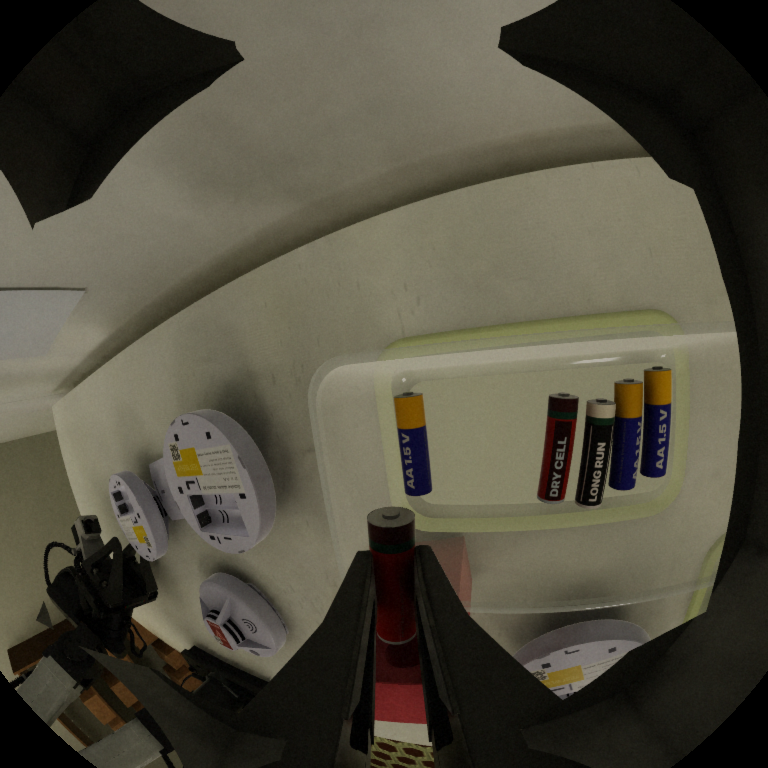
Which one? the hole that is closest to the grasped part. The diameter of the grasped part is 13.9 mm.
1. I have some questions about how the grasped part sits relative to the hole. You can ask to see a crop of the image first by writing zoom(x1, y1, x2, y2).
zoom(260, 520, 440, 700)
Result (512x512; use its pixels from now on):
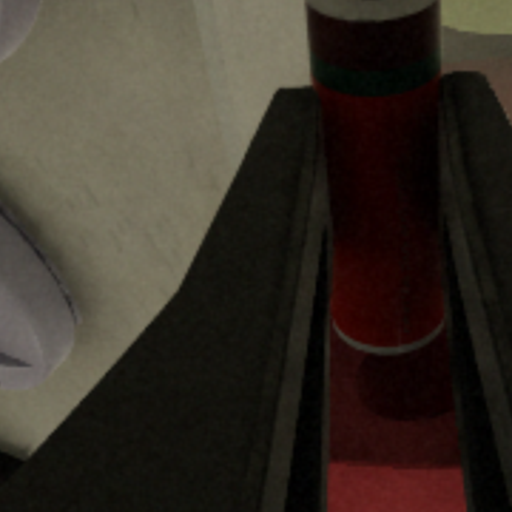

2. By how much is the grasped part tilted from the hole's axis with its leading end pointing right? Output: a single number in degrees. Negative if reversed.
-11

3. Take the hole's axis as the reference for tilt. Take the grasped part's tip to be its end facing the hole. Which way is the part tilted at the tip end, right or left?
Left

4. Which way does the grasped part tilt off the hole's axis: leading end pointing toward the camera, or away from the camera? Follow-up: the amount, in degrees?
3 degrees away

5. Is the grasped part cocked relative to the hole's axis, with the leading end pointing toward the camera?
no

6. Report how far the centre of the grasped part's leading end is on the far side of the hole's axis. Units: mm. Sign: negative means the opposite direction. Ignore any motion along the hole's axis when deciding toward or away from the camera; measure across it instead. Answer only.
3.1
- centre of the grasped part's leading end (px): (389, 317)
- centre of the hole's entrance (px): (419, 373)
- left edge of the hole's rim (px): (355, 392)
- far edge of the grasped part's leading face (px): (377, 282)
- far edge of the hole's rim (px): (404, 333)
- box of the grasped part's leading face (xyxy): [333, 281, 445, 355]
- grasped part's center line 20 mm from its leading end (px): (383, 203)
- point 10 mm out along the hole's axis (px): (402, 325)
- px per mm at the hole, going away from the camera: 5.3

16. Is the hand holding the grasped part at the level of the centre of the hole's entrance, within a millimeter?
no
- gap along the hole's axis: 9.2 mm
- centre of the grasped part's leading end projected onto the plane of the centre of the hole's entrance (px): (404, 361)
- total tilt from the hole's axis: 11 degrees
